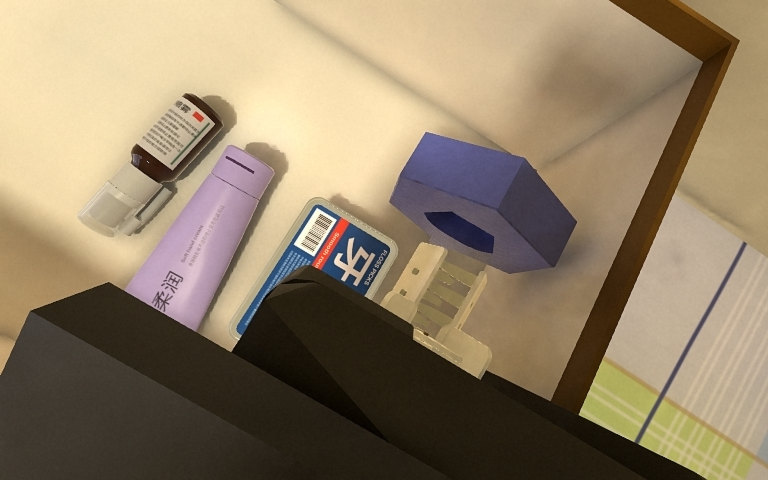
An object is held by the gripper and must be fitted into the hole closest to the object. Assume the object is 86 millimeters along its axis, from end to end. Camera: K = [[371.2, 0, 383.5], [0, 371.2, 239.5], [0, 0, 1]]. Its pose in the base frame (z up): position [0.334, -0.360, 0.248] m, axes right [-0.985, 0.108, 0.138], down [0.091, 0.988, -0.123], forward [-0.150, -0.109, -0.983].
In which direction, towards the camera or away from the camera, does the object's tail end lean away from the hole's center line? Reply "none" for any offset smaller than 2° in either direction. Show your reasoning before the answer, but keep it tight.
If it were straight, the object would be seen about 77° from end-on
It's seen about 81° from end-on
Its tail end leans 81 - 77 = 4° away from the camera, so its leading end points towards the camera
So: Away
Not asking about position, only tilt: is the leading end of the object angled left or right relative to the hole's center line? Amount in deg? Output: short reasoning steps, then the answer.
Leading end at [456, 260]
30 mm back along its center line: [421, 322]
If it were straight, that would be at [422, 323]
The difference has a component of 1.4 px left
At about 2.49 px/mm, that's 1.4 / 2.49 = 0.6 mm
Its tail end leans asin(0.6 / 30) = 1° that way, so its leading end points right
So: Right, 1°
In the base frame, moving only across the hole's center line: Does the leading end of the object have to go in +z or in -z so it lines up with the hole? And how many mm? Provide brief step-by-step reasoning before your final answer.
Move right ≈ -4.4 mm, along [-0.78, 0.58, 0.24]
Move away from the camera ≈ -0.4 mm, along [-0.19, 0.14, -0.97]
z: -4.4 × 0.24 + -0.4 × -0.97 = -0.7 mm
So: -z, 0.7 mm
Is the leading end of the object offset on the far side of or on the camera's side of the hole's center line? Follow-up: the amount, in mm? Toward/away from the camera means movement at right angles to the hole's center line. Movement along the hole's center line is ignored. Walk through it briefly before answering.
Leading end at [456, 260], hole at [461, 231]
Gap along the axis ≈ 12.1 mm
Pushed straight in, it lands at [470, 236]
Its miss has a component of 0.3 px away from the camera
Scale that way ≈ 0.7 px/mm
Offset = 0.3 / 0.7 = 0.4 mm
So: Far side, 0.4 mm
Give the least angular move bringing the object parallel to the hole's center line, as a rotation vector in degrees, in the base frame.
[3, -3, 0]
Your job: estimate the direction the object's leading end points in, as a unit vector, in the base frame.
[-0.60, -0.80, 0.08]
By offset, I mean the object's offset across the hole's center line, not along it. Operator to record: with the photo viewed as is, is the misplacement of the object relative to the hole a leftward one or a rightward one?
Rightward
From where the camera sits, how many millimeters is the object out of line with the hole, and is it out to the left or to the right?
4.4 mm, to the right
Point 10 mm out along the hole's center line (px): [450, 251]
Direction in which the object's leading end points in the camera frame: [0.51, -0.85, 0.10]
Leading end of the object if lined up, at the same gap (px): [447, 255]
